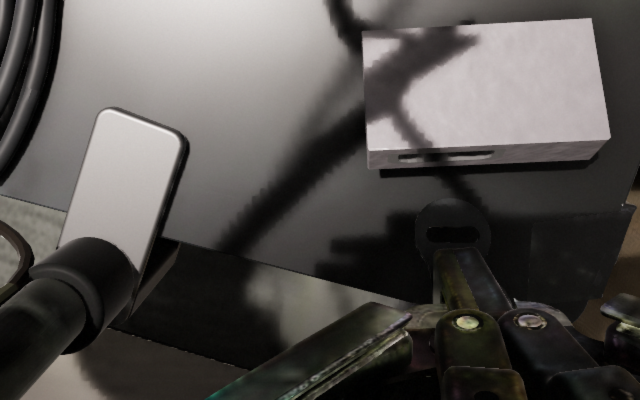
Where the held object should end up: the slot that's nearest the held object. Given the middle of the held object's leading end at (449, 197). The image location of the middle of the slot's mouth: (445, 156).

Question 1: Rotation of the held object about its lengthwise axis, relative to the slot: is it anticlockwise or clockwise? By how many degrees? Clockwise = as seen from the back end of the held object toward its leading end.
clockwise, 8°
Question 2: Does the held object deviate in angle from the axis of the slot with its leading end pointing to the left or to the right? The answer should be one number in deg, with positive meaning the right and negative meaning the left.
0
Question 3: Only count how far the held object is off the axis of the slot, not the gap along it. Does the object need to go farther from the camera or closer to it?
Closer to the camera, by 2 mm.
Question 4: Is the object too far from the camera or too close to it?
Too far from the camera, by 2 mm.
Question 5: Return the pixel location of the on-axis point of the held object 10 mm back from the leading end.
(451, 232)
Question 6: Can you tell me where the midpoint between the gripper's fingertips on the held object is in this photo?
(452, 280)
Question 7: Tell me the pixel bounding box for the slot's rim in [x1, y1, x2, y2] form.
[397, 150, 493, 162]
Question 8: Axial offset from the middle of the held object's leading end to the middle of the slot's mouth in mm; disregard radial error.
11 mm
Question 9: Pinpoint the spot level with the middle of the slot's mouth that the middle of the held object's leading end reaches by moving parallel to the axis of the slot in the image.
(445, 159)
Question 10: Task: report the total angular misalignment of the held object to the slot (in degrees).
1°
